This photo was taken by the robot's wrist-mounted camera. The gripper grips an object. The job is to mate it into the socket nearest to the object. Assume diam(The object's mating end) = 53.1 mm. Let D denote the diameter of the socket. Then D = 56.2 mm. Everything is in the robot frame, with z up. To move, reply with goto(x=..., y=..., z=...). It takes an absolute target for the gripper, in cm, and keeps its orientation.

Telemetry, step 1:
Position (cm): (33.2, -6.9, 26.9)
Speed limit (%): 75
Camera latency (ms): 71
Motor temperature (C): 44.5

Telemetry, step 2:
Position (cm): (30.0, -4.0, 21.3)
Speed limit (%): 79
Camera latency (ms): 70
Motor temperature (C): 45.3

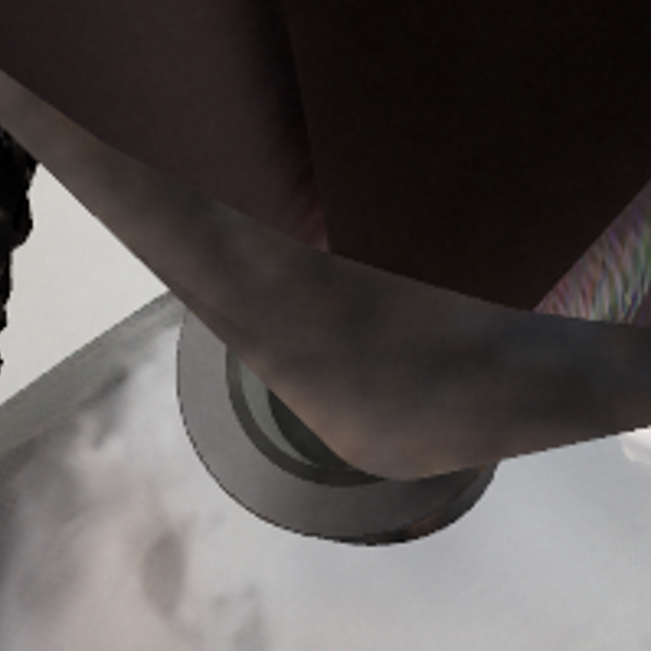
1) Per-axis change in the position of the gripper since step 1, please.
(-3.2, 2.9, -5.6)
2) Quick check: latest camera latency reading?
70 ms
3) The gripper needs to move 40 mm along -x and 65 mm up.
goto(x=26.0, y=-4.0, z=27.8)
